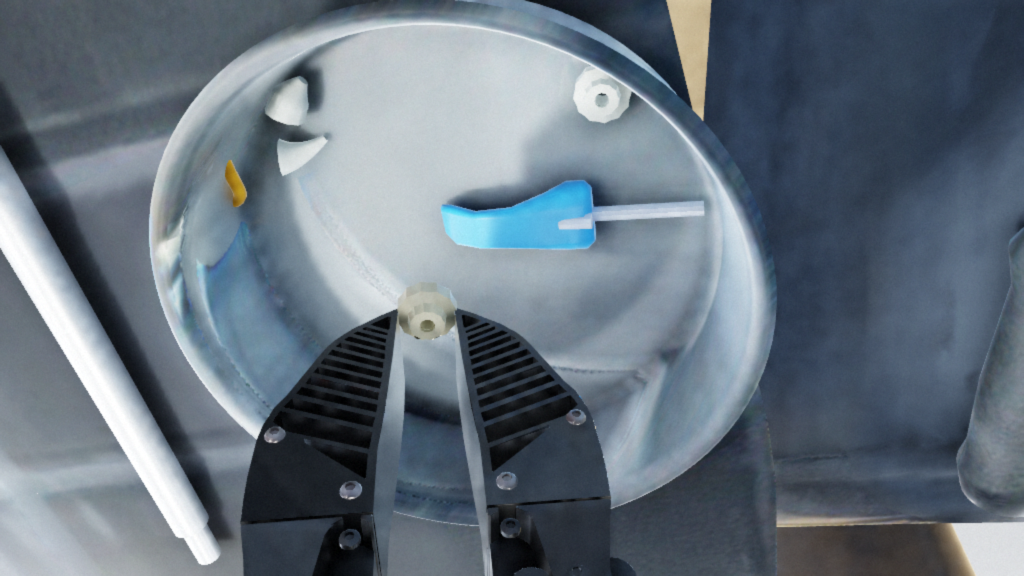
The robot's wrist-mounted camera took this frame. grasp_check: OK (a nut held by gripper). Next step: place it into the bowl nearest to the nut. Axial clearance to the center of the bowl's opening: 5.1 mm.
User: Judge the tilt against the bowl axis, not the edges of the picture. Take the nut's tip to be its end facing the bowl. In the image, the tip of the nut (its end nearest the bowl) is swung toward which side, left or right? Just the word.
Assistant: left

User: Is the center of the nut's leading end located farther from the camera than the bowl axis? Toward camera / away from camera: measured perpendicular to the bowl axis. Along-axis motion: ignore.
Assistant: No

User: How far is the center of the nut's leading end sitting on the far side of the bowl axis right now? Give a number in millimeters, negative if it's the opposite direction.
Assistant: -5.9
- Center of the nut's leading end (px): [426, 304]
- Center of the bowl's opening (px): [450, 319]
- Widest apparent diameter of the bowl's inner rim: 600 px
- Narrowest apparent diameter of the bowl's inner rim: 480 px
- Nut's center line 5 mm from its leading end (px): [427, 316]
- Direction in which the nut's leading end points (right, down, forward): [-0.11, -0.56, 0.82]
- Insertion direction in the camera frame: [0.12, -0.54, 0.83]
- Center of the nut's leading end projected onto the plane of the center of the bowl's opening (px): [431, 292]
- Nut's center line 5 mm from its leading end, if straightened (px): [422, 315]
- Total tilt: 13°
